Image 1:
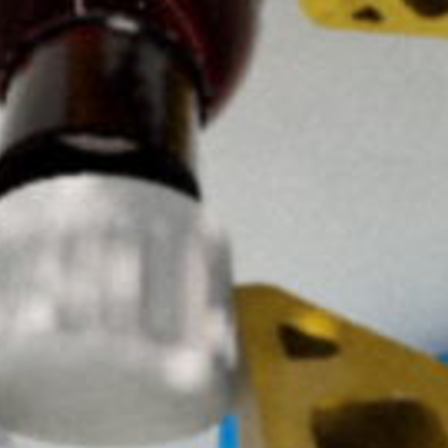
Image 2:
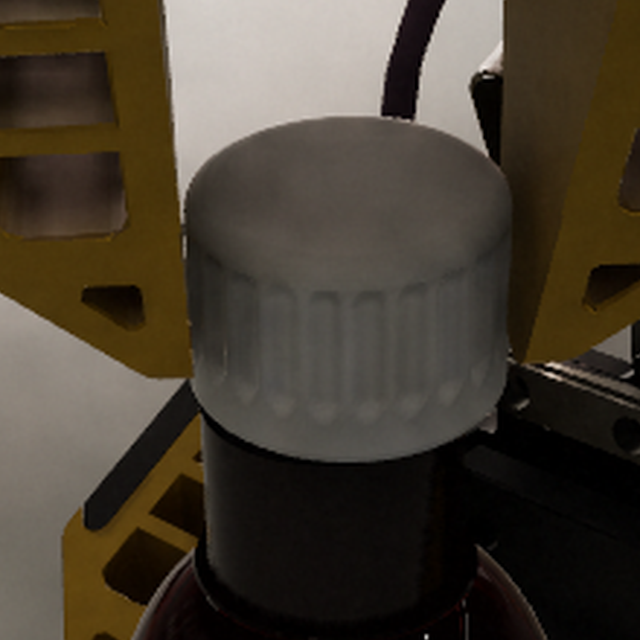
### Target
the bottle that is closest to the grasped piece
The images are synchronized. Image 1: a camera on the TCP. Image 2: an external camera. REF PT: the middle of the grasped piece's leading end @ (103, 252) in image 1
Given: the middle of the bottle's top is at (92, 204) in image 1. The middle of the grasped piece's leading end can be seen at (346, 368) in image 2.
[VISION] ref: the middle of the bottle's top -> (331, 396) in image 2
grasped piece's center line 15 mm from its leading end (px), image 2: (346, 232)
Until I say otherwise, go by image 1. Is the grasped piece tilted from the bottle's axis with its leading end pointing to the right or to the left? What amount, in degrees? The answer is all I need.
1 deg left
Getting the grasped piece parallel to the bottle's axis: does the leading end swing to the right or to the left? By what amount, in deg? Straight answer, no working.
1 deg right
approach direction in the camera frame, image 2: [0.08, 0.88, 0.48]
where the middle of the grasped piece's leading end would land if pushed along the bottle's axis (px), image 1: (106, 221)
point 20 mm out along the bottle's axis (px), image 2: (326, 209)
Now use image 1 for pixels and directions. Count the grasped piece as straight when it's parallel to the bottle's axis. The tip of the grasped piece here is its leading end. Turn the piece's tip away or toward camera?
away
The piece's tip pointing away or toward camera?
toward
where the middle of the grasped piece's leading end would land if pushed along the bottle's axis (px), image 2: (347, 411)
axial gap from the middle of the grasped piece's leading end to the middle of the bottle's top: 4.8 mm
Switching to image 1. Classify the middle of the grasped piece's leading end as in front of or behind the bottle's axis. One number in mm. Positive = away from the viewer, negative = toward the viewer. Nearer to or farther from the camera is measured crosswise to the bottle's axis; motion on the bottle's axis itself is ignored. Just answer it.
2.9
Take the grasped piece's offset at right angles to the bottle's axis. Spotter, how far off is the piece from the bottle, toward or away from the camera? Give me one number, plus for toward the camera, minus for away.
-2.9 mm
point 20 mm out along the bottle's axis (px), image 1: (78, 348)
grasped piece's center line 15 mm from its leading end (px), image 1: (96, 368)
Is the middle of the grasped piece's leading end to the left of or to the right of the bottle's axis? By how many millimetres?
1.8 mm right
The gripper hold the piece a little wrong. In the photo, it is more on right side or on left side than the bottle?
Right side
